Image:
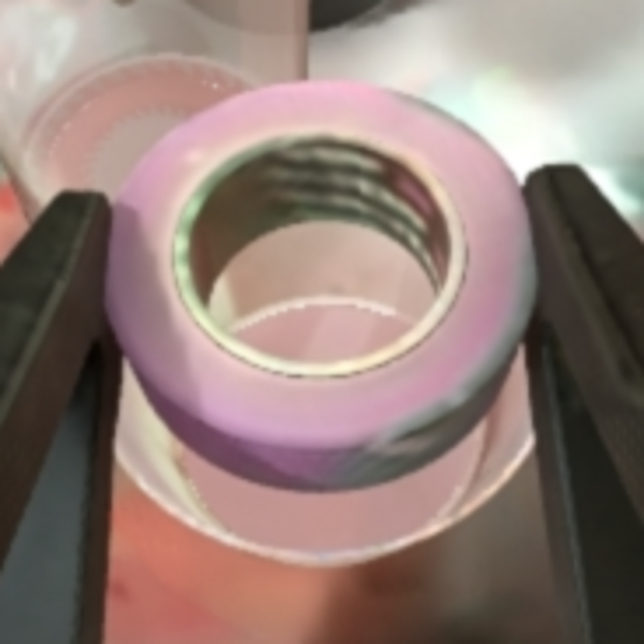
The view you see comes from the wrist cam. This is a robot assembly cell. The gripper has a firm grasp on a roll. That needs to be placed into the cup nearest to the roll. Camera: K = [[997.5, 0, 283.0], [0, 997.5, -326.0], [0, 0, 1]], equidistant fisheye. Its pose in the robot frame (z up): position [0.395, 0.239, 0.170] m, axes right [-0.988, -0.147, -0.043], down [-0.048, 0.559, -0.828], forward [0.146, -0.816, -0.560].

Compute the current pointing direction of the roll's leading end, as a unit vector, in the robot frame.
[-0.02, 0.08, -1.00]
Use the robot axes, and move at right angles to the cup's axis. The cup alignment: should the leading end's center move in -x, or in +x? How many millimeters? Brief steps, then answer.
Move right ≈ -0.1 mm, along [-0.99, -0.16, 0.00]
Move away from the camera ≈ -0.3 mm, along [0.16, -0.99, 0.00]
x: -0.1 × -0.99 + -0.3 × 0.16 = 0.1 mm
Final answer: 0.1 mm +x
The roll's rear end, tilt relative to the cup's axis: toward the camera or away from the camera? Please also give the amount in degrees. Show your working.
Leading end at (322, 315)
10 mm back along its center line: (321, 277)
If it were straight, that would be at (321, 284)
The difference has a component of 7.5 px away from the camera
At about 8.72 px/mm, that's 7.5 / 8.72 = 0.9 mm
Its rear end leans asin(0.9 / 10) = 5° that way, so its leading end points toward the camera
Final answer: 5° away
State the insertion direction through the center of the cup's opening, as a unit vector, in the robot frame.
[0.00, 0.00, -1.00]
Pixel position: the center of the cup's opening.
(322, 333)
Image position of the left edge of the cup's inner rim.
(88, 331)
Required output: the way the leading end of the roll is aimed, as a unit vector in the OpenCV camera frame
[0.05, 0.87, 0.49]
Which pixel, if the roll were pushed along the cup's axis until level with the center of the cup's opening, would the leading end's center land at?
(323, 330)
